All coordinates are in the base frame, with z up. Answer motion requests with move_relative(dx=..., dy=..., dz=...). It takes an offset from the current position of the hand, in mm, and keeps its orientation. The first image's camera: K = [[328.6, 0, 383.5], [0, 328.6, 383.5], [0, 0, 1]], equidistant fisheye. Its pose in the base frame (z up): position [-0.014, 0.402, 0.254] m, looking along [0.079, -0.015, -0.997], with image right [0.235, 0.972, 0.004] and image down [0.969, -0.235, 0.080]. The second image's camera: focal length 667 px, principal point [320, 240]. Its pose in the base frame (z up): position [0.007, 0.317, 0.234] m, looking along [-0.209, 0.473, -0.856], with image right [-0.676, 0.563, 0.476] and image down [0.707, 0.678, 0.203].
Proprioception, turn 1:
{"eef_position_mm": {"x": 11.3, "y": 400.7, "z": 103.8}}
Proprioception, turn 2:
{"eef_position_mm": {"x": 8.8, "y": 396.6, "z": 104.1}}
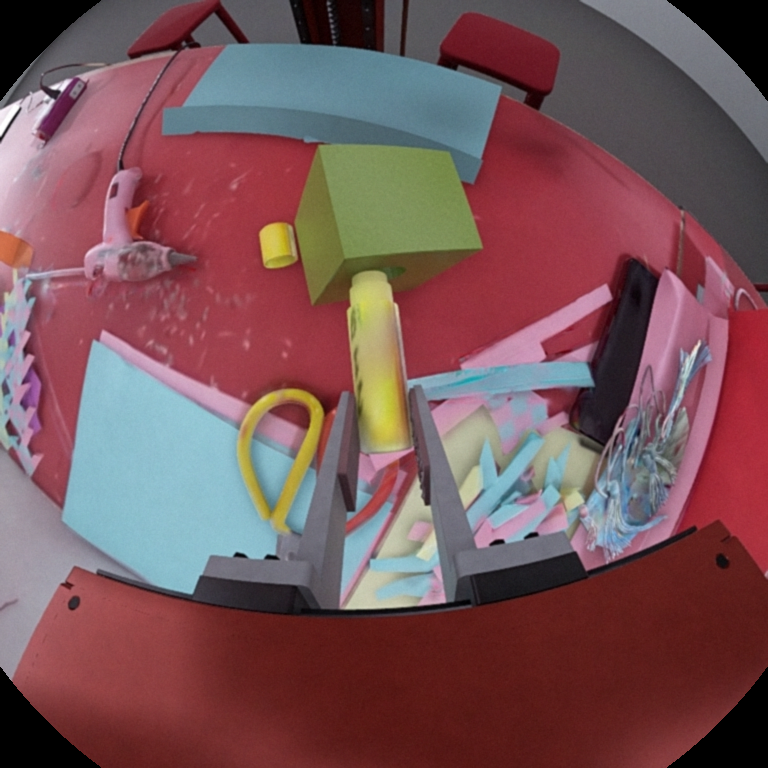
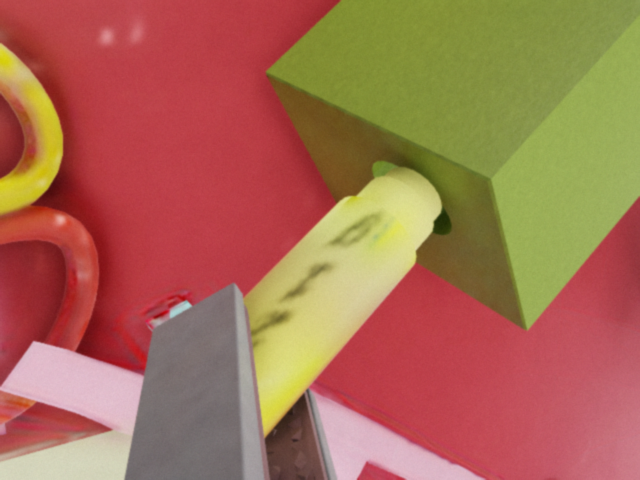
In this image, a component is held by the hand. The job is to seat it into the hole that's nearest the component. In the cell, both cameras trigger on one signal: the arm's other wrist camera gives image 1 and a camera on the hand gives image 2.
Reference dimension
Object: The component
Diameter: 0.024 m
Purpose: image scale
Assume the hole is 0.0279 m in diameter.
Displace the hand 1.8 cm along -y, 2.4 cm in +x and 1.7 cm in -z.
move_relative(dx=24.0, dy=-18.0, dz=-17.0)
